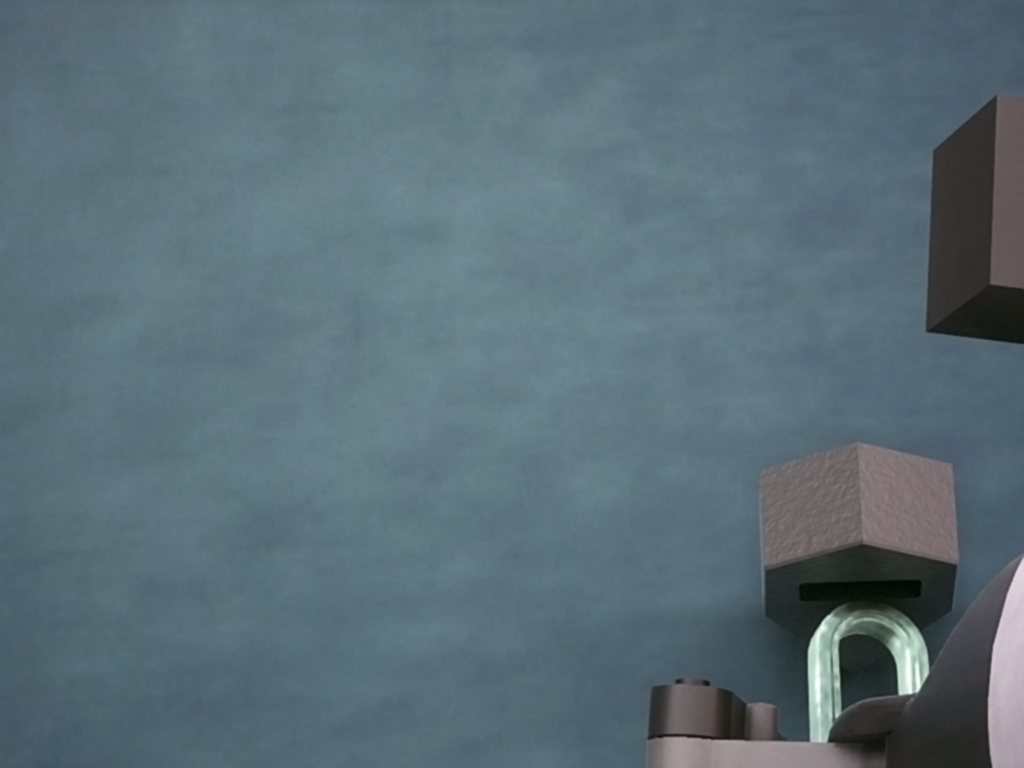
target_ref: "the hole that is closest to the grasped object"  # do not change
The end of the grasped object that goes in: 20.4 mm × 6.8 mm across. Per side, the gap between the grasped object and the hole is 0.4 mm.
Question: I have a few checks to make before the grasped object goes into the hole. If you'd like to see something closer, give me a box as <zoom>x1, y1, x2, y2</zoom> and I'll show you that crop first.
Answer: <zoom>770, 528, 1010, 768</zoom>
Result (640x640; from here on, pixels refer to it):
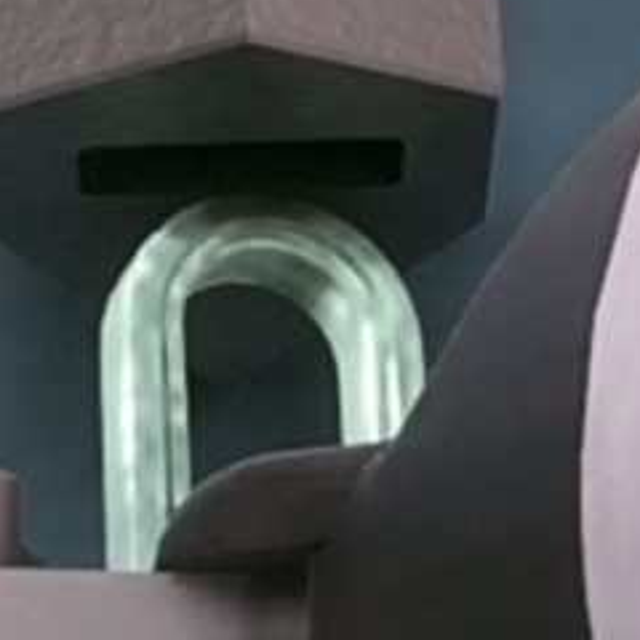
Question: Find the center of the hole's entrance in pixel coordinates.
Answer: (240, 166)
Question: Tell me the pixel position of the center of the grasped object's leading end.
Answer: (254, 211)
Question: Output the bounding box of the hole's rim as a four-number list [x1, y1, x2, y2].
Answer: [75, 137, 406, 196]
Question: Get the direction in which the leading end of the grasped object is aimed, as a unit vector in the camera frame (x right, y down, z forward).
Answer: [0.00, -0.86, 0.50]
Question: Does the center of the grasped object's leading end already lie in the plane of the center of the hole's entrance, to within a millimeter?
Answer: yes
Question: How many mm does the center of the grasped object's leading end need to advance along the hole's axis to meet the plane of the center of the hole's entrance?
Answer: 0 mm
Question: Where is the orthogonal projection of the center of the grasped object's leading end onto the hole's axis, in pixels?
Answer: (240, 171)
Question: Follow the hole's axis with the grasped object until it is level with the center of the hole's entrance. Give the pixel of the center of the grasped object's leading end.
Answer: (253, 206)
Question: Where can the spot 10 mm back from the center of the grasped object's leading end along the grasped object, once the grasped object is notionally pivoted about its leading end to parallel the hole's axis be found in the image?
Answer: (262, 351)
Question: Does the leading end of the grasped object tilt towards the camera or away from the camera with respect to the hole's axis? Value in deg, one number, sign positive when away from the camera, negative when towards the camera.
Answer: 2
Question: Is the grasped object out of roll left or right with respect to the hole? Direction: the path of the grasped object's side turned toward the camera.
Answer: right
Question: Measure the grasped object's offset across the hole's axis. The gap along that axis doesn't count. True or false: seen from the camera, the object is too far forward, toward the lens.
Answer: False
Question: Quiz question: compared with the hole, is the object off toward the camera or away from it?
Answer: Away from it
